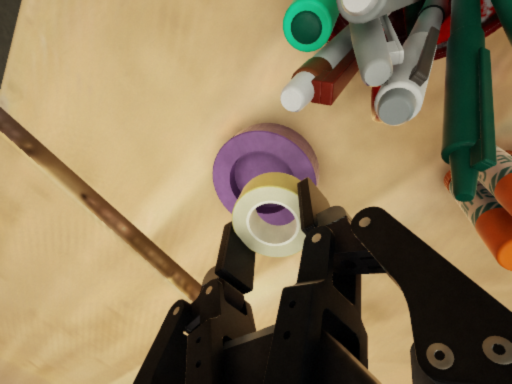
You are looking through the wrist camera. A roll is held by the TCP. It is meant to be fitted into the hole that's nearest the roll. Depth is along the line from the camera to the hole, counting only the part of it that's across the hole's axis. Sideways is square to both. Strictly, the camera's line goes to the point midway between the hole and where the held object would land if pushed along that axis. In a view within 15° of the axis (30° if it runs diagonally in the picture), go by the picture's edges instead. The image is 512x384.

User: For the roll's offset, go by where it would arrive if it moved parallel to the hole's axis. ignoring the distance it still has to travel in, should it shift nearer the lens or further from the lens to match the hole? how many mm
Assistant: further from the lens, 14.7 mm
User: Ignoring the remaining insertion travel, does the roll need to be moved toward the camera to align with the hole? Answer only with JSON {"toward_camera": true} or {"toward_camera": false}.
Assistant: {"toward_camera": false}
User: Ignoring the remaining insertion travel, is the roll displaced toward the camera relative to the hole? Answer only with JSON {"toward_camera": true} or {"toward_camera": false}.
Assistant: {"toward_camera": true}
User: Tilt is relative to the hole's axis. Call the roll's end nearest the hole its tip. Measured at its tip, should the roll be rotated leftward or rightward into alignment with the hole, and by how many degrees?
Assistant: Rightward, 5°
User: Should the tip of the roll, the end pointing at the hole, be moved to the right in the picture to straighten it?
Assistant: Yes
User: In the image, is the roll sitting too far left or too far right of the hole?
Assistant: Right
